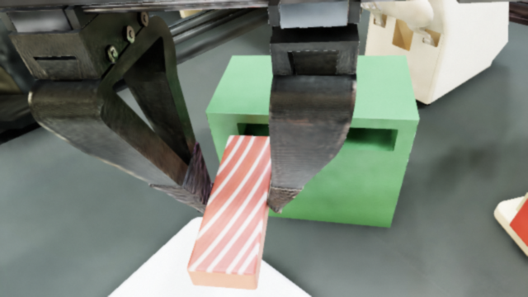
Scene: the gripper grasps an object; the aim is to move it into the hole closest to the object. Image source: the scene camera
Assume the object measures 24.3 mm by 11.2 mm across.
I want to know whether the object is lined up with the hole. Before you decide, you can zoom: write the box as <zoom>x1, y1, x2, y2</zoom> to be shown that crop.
<zoom>140, 87, 350, 297</zoom>
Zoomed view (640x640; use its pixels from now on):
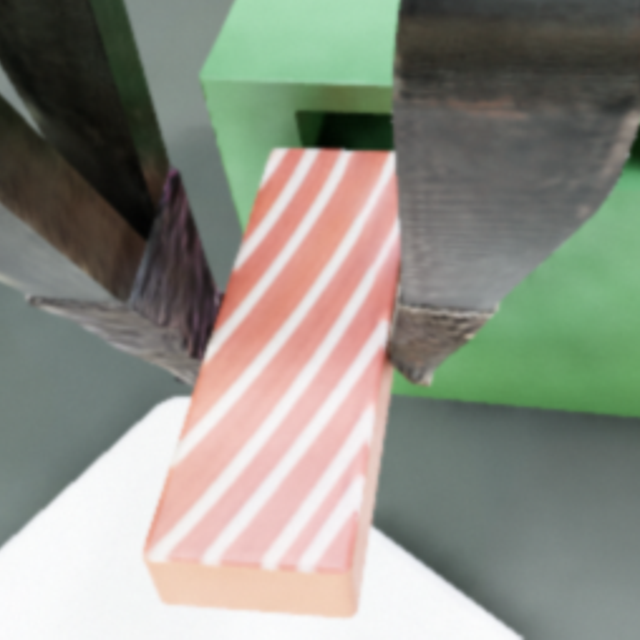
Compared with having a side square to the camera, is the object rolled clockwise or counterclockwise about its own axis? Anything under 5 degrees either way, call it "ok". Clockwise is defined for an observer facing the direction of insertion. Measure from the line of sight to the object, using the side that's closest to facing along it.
counterclockwise
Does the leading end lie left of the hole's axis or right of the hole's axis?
left
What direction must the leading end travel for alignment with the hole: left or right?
right
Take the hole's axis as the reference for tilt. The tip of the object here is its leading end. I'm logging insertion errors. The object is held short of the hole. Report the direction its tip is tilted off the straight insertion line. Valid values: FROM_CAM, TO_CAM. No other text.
FROM_CAM
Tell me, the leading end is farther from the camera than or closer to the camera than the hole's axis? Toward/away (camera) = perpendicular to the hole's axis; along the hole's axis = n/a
farther
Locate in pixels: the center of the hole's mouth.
[379, 146]
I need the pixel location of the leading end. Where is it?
[346, 173]
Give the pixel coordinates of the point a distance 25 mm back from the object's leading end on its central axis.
[321, 280]
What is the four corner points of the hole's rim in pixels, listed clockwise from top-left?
[294, 110], [459, 116], [463, 181], [307, 173]
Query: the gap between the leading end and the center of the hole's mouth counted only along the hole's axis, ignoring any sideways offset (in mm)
3.9
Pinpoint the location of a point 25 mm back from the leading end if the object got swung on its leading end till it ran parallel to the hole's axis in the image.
[312, 285]
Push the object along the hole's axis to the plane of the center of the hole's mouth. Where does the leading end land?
[350, 157]
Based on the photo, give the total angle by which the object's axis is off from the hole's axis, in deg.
5
